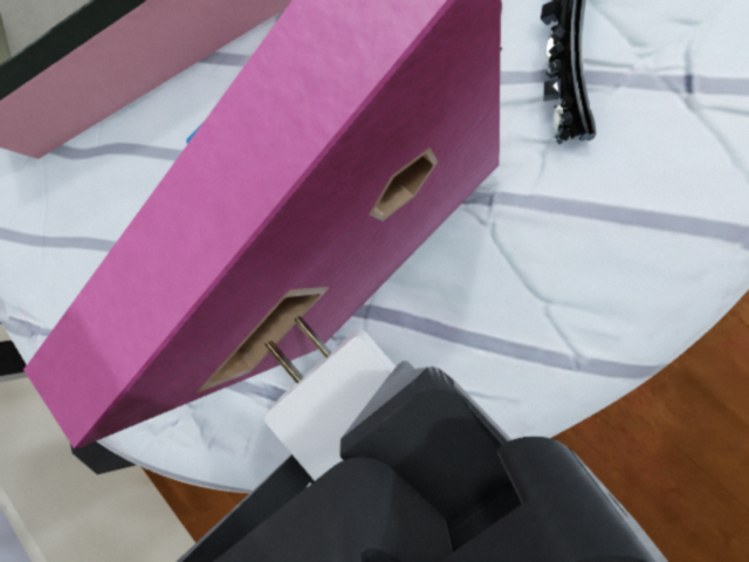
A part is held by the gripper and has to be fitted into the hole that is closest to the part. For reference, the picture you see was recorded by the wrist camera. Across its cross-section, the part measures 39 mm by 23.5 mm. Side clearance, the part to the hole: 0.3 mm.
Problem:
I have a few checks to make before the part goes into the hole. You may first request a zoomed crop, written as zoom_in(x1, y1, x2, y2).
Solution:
zoom_in(140, 190, 420, 470)
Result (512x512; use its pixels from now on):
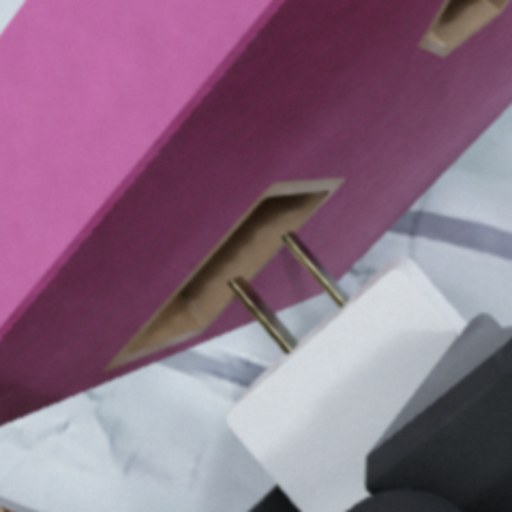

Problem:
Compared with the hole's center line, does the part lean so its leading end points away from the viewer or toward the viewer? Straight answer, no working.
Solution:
toward

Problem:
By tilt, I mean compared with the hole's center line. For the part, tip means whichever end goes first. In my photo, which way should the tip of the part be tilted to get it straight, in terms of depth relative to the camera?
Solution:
Away from the camera

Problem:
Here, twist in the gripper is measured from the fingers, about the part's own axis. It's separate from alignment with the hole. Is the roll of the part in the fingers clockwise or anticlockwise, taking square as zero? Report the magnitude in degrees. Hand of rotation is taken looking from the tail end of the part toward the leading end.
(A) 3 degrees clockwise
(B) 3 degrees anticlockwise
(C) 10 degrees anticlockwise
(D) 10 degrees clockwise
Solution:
D

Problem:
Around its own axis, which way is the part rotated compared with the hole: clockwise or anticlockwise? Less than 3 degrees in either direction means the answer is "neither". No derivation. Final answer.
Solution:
clockwise
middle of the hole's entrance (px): (231, 269)
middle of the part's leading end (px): (259, 256)
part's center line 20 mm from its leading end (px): (331, 340)
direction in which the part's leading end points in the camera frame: [-0.66, -0.75, 0.03]
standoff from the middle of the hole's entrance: 1.5 mm
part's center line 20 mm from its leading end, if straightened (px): (330, 340)
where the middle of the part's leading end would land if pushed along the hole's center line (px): (254, 250)
